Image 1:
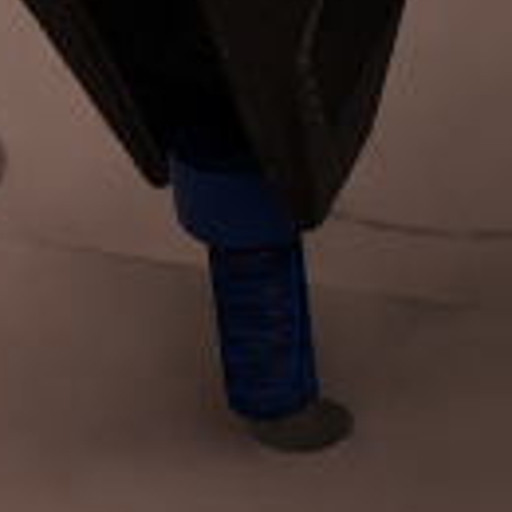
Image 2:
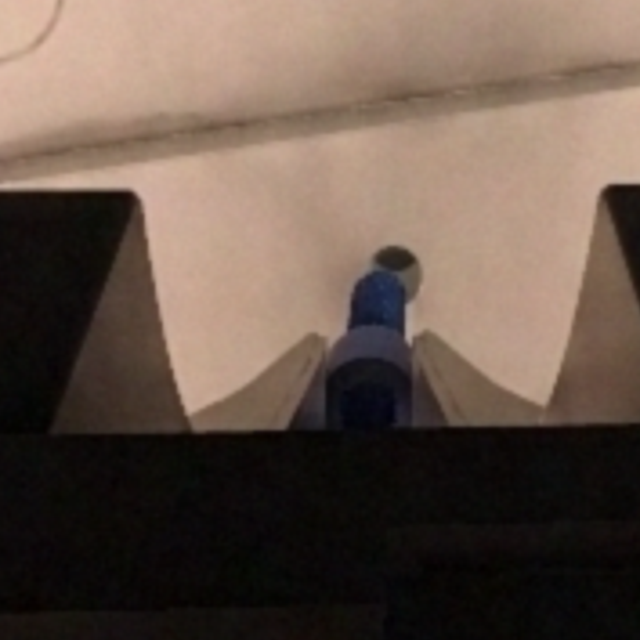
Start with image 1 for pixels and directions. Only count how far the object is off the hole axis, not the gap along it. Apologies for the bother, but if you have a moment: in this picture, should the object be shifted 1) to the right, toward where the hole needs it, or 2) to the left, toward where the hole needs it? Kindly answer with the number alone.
1
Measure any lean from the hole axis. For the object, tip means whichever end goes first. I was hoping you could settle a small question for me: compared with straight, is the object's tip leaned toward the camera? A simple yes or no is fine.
No
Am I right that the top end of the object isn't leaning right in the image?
Yes
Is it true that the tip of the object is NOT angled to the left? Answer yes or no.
yes
